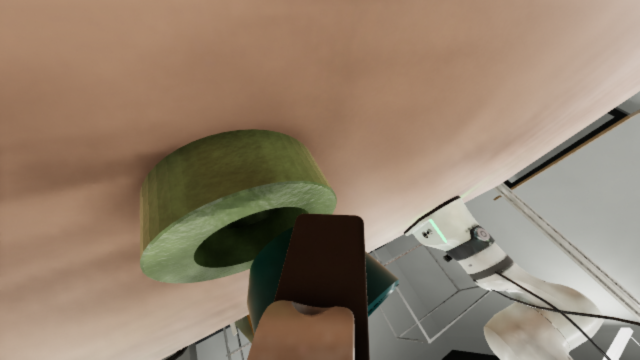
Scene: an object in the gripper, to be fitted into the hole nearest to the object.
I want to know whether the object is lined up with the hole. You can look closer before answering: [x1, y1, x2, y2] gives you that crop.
[80, 50, 390, 360]
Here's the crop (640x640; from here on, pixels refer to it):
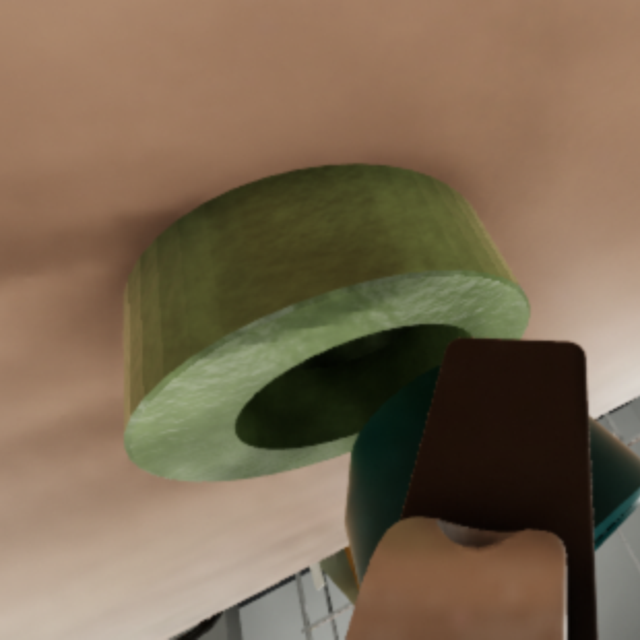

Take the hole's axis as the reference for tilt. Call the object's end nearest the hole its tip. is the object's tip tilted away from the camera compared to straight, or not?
yes

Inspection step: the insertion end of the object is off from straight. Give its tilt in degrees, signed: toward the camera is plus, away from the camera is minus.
-10°

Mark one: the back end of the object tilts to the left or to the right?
right

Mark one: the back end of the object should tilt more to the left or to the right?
left

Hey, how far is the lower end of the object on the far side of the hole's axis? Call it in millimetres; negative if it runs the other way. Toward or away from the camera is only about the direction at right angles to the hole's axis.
2

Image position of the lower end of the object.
[433, 417]

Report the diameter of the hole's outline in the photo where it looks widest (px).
255 px

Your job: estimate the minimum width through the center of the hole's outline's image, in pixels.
89 px

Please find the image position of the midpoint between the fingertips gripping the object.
[522, 406]

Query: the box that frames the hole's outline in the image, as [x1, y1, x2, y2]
[235, 323, 475, 449]

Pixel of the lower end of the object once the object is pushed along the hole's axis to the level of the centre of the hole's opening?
[416, 374]

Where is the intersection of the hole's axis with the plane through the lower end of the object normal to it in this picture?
[385, 437]
